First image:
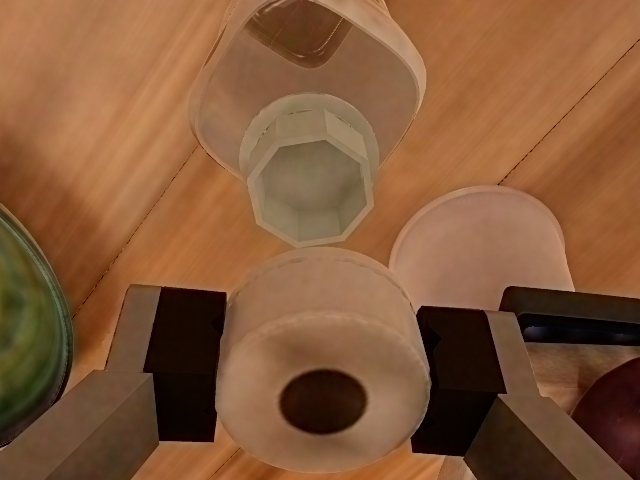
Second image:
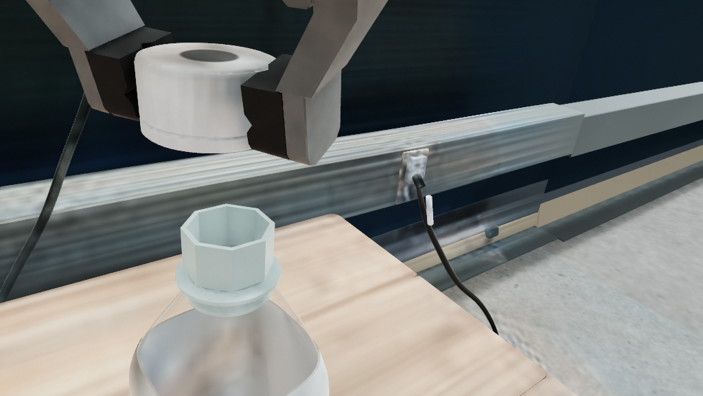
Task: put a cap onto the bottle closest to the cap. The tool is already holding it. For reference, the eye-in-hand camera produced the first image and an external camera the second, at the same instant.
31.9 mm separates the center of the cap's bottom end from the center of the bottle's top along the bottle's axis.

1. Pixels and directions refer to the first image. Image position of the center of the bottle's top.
(311, 192)
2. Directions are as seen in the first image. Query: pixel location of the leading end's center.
(319, 326)
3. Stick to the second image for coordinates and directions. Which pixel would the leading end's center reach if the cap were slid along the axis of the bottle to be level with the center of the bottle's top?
(215, 240)
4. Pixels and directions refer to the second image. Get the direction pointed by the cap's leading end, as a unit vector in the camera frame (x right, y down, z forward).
[-0.10, 0.89, 0.45]
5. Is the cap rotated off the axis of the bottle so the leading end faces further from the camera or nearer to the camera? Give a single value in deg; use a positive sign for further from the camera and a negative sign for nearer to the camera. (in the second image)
0
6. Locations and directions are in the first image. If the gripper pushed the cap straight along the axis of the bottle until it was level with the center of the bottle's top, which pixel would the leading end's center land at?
(313, 231)
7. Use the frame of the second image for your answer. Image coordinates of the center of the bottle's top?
(229, 225)
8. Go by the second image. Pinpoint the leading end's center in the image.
(211, 128)
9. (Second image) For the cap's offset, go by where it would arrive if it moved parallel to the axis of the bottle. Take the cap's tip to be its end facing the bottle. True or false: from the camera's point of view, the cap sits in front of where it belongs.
True
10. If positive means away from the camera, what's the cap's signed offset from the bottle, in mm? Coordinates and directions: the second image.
-8 mm
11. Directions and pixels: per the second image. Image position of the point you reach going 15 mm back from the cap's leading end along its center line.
(210, 66)
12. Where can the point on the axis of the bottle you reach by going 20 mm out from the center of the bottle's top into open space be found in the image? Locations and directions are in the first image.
(314, 243)
